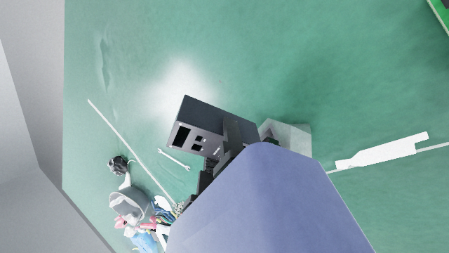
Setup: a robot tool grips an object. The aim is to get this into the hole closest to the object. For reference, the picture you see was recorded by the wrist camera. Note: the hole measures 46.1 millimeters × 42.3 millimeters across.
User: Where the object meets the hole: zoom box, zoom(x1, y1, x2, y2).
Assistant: zoom(170, 50, 360, 240)
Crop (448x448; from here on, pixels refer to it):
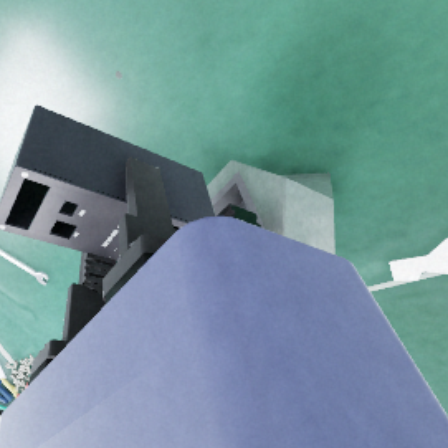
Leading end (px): (190, 223)
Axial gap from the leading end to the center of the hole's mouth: 24.7 mm
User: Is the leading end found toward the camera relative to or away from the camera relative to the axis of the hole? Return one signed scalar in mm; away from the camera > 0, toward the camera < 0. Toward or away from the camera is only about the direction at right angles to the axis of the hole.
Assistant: -2.4
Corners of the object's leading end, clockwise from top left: (203, 173), (222, 235), (175, 277), (165, 215)
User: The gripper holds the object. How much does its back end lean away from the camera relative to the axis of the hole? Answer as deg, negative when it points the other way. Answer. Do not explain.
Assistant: 0
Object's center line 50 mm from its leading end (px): (107, 195)
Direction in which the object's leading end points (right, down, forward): [0.88, 0.32, 0.35]
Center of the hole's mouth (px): (223, 233)
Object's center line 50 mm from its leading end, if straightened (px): (107, 195)
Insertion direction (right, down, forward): [0.88, 0.33, 0.35]
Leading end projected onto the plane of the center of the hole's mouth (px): (225, 236)
